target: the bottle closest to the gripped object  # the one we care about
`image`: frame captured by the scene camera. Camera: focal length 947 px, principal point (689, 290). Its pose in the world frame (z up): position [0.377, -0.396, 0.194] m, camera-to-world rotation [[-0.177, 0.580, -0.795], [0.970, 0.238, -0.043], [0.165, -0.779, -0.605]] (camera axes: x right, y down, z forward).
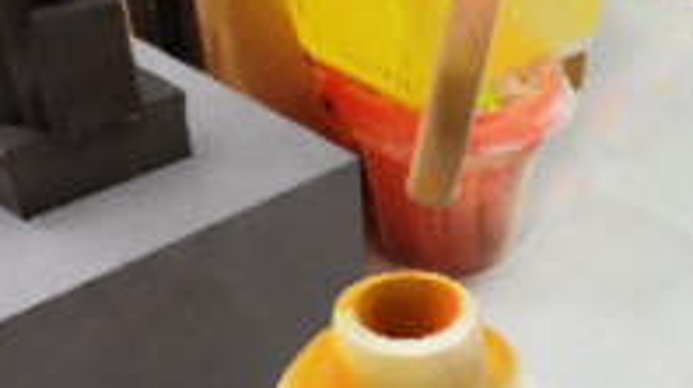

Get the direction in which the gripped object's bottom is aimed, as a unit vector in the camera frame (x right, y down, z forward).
[-0.27, 0.65, 0.71]
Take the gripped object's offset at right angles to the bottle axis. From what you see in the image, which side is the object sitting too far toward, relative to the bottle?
The right
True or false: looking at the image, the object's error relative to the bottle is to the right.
True
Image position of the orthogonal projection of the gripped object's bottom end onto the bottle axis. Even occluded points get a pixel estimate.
(405, 210)
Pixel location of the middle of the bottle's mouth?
(407, 308)
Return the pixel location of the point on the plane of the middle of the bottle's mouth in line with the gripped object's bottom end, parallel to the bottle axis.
(431, 291)
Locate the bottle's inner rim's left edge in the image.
(355, 309)
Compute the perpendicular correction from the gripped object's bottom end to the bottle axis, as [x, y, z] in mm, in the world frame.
[5.0, -1.6, 0.0]
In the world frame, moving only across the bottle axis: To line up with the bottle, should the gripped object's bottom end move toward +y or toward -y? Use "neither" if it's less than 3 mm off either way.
neither
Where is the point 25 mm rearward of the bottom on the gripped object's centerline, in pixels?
(446, 48)
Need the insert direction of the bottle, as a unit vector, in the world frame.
[0.00, 0.00, -1.00]
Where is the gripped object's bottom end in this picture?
(431, 195)
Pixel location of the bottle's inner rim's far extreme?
(408, 277)
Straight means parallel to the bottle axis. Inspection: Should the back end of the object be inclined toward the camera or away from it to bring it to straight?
The back end should be inclined 10° away from the camera.
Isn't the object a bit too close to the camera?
No
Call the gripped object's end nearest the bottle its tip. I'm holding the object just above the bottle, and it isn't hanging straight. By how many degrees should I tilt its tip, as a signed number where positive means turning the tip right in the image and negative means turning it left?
4°
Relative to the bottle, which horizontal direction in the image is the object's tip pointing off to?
Left
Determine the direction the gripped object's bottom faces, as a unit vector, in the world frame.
[-0.13, -0.13, -0.98]
